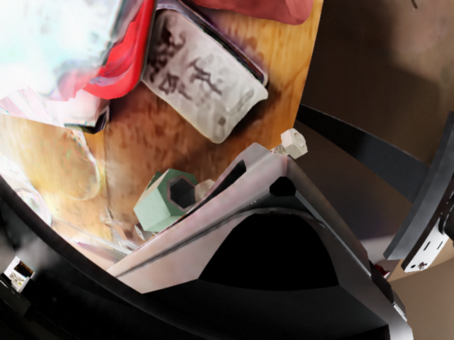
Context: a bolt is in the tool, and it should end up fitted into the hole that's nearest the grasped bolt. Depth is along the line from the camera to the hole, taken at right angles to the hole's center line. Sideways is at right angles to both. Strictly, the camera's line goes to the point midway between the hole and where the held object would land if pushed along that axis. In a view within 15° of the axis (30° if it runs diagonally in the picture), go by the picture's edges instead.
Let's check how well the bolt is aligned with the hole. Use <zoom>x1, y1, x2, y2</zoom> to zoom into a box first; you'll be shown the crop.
<zoom>130, 140, 250, 260</zoom>
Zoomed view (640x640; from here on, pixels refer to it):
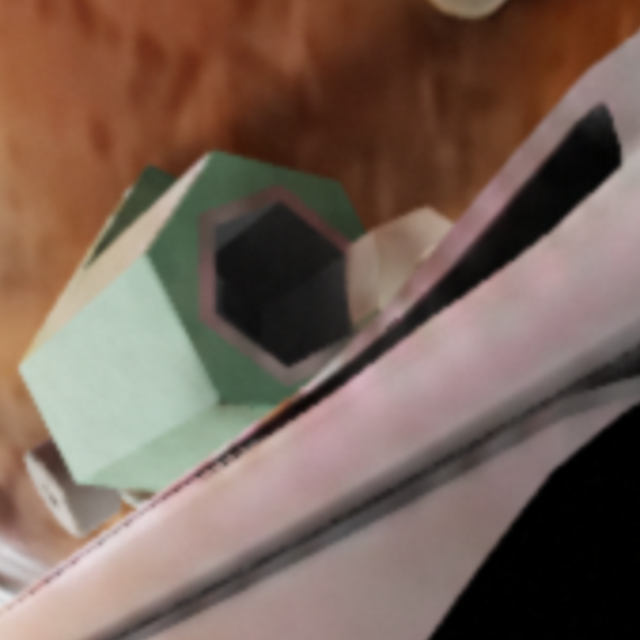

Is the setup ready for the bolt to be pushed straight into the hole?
No. Shift the bolt 8.1 mm toward the top of the picture and 11.0 mm to the near side. Then guide it straight in.
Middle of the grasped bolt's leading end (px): (403,298)
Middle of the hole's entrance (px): (283,282)
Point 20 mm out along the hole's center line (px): (395,205)
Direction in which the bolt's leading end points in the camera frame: [-0.64, 0.42, 0.64]
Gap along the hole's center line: 2.0 mm
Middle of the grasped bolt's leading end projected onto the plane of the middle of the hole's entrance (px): (392,304)
